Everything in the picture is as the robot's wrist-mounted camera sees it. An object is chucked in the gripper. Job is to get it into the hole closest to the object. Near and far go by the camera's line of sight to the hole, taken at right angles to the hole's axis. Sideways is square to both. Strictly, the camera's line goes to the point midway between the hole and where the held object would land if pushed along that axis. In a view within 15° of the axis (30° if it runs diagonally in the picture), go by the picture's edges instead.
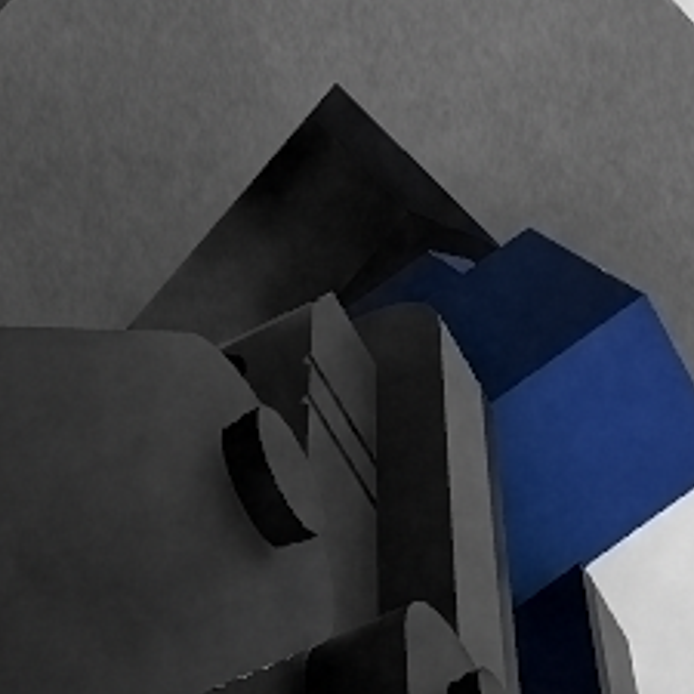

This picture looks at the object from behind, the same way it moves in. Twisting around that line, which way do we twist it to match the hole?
Counterclockwise.
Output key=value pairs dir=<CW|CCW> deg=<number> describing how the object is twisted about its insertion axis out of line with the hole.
dir=CW deg=13.9
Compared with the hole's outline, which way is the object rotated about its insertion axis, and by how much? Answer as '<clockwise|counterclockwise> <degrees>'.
clockwise 13.9
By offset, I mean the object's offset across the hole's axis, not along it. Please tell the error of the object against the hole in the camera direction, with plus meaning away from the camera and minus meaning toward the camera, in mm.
+5.4 mm
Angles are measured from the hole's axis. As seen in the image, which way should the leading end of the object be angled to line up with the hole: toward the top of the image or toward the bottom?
bottom
